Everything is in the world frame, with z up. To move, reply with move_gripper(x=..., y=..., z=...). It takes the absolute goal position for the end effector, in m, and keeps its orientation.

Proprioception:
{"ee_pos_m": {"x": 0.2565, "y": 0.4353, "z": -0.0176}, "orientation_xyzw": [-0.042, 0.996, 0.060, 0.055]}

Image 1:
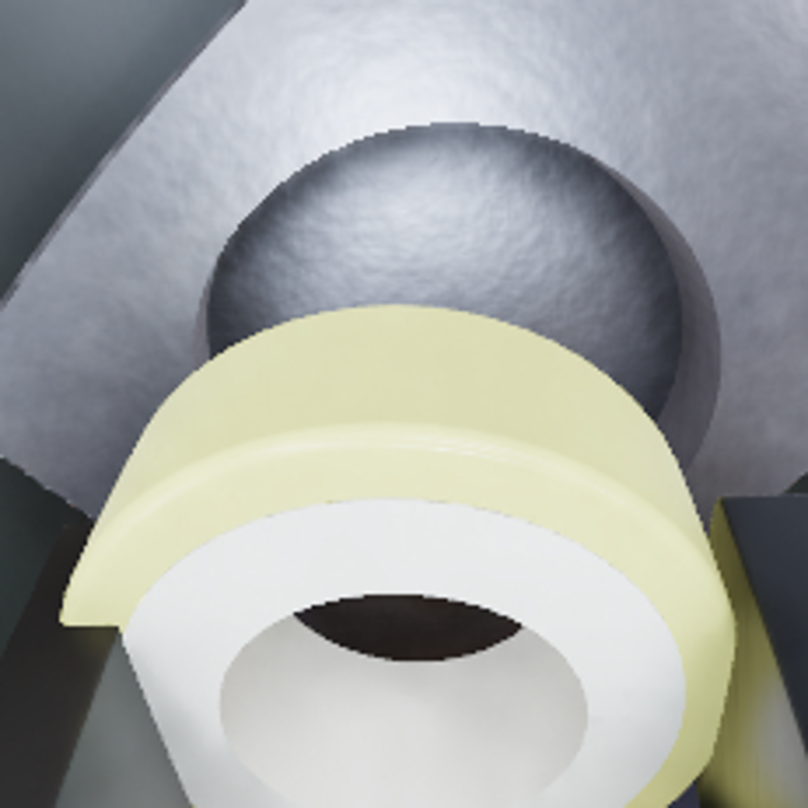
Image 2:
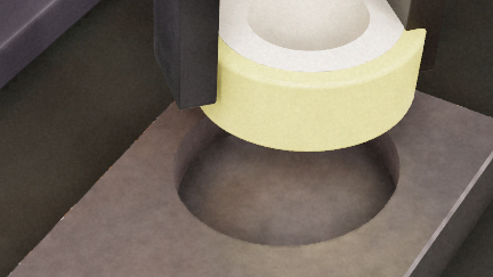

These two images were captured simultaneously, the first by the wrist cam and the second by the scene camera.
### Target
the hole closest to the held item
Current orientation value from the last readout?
[-0.042, 0.996, 0.060, 0.055]
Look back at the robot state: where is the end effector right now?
{"x": 0.2565, "y": 0.4353, "z": -0.0176}
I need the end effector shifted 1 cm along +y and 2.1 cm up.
move_gripper(x=0.2565, y=0.4453, z=0.0034)
